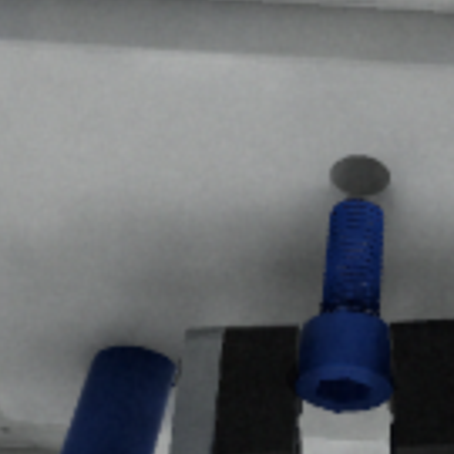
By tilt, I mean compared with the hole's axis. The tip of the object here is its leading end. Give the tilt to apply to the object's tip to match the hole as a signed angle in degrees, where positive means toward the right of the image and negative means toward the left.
+2°
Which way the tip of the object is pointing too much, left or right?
It points too much to the left.
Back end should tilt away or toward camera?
toward
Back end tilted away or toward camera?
away
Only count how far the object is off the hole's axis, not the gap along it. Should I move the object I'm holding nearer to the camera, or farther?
I should move it nearer.
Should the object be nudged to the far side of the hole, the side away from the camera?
No
